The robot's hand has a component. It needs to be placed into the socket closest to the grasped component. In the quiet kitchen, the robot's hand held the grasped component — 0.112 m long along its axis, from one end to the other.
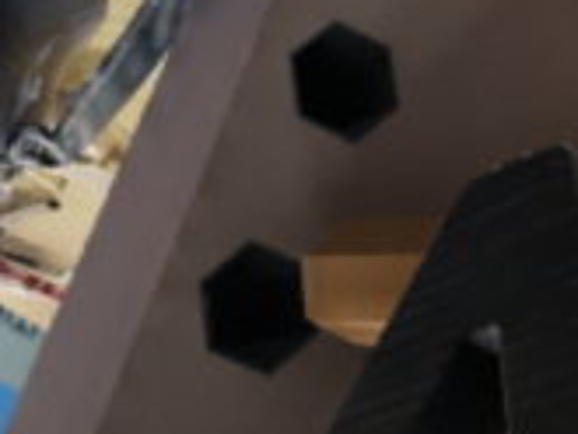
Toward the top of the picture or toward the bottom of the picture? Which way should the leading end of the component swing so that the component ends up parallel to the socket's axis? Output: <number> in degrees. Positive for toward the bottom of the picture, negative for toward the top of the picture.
7
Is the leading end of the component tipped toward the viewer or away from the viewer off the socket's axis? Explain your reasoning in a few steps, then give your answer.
Leading end at (341, 282)
10 mm back along its center line: (404, 282)
If it were straight, that would be at (385, 271)
The difference has a component of 17.4 px away from the viewer
At about 10.4 px/mm, that's 17.4 / 10.4 = 1.7 mm
Its back end leans asin(1.7 / 10) = 10° that way, so its leading end points toward the viewer
=> toward
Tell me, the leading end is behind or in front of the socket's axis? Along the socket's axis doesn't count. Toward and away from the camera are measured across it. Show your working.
Leading end at (341, 282), socket at (259, 307)
Gap along the axis ≈ 9.2 mm
Pushed straight in, it lands at (305, 291)
Its miss has a component of 47.5 px away from the viewer
Scale that way ≈ 9.78 px/mm
Offset = 47.5 / 9.78 = 4.9 mm
=> behind
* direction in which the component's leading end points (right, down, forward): [-0.62, 0.16, 0.77]
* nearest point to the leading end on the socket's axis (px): (294, 299)
